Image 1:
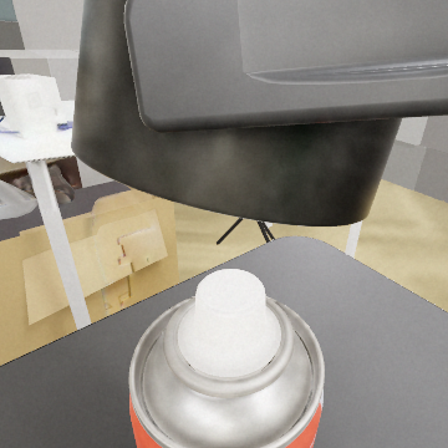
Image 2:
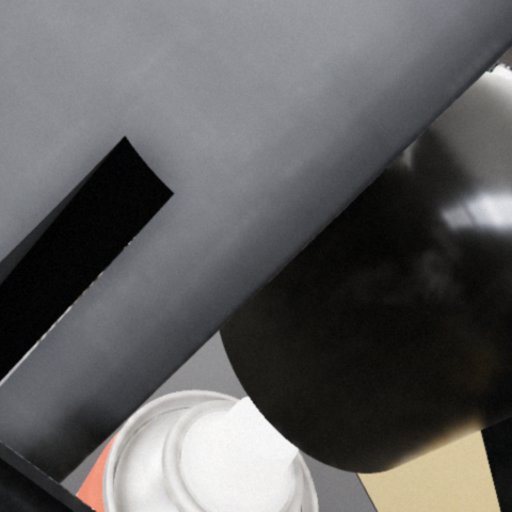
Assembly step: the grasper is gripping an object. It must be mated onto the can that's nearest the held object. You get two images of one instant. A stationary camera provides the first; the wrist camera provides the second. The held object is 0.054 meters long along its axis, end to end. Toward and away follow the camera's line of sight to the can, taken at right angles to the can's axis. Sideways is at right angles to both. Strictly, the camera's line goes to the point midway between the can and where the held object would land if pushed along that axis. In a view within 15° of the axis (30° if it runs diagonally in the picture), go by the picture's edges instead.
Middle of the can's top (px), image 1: (231, 288)
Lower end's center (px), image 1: (230, 169)
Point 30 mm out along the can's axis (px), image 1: (234, 168)
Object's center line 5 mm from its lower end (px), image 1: (235, 143)
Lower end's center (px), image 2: (337, 325)
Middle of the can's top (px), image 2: (267, 426)
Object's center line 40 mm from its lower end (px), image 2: (507, 212)
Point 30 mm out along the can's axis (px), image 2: (342, 332)
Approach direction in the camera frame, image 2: [-0.50, 0.73, 0.46]
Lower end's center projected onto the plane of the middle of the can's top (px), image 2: (262, 421)
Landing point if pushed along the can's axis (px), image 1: (228, 292)
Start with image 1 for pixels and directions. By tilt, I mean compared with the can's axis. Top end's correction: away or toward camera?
toward
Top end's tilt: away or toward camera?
away
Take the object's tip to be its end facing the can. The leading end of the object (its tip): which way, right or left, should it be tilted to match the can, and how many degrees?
Right, 11°
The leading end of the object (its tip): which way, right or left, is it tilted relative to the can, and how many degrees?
Left, 11°
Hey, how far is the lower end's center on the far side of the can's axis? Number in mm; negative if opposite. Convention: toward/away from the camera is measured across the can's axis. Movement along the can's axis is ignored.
-1.3
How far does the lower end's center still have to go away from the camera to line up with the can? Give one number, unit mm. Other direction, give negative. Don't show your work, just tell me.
1.3
